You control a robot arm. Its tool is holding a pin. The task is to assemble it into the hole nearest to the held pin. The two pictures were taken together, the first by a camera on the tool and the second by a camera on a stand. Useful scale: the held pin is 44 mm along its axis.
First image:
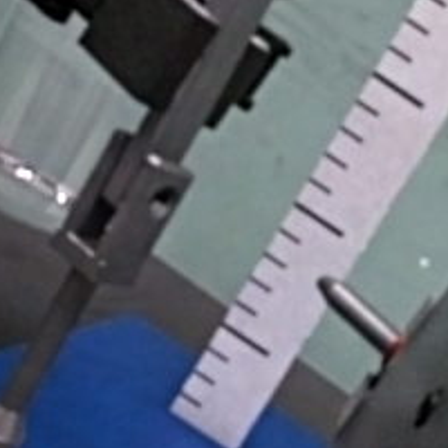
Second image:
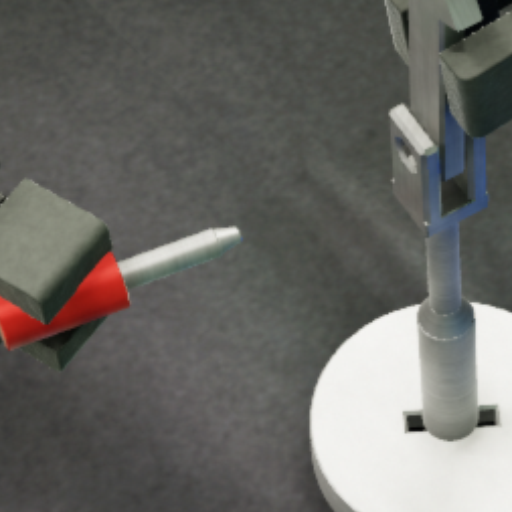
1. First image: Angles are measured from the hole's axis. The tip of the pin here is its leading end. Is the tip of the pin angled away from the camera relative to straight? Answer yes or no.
yes
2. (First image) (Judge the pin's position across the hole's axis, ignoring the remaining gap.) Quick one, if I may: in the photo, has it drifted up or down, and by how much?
Up, 7.3 mm
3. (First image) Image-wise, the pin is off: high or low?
High
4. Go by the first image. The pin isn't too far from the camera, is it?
Yes, it is.
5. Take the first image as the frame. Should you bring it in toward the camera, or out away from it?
In toward the camera
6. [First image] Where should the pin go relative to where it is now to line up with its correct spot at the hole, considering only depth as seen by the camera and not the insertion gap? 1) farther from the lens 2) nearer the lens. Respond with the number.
2
